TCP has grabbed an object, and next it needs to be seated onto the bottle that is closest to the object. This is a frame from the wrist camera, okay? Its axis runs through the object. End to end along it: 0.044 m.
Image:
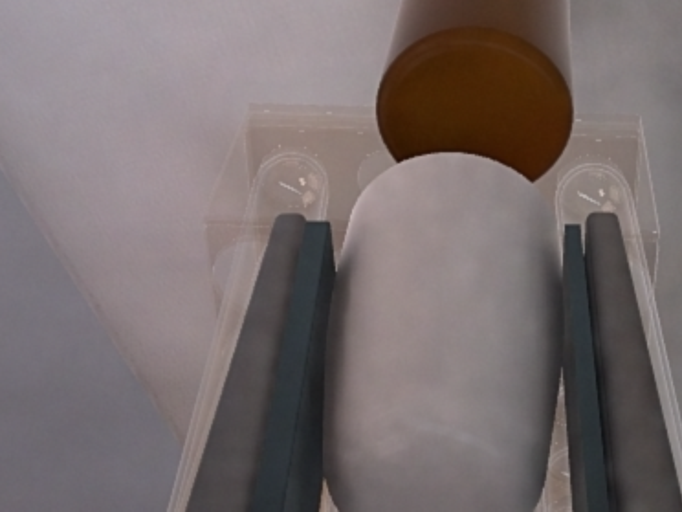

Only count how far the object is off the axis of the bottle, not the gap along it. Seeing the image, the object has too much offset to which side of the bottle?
The left

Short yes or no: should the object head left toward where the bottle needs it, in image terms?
No

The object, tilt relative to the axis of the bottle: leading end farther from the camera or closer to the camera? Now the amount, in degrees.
Farther, 1°

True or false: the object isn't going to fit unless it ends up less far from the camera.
True

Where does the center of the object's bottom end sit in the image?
(453, 240)

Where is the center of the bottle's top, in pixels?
(474, 124)

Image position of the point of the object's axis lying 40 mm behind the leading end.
(433, 473)

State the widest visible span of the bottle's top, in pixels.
188 px

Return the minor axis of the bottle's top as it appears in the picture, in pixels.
160 px

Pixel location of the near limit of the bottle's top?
(481, 40)

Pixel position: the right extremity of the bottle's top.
(569, 132)

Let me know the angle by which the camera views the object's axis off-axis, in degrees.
38°

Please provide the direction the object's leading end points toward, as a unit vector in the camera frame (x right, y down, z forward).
[0.05, -0.42, 0.90]

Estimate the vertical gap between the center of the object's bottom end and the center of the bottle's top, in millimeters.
25 mm

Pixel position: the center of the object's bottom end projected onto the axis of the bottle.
(467, 224)

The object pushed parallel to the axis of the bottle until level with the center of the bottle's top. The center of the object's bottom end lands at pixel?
(462, 139)
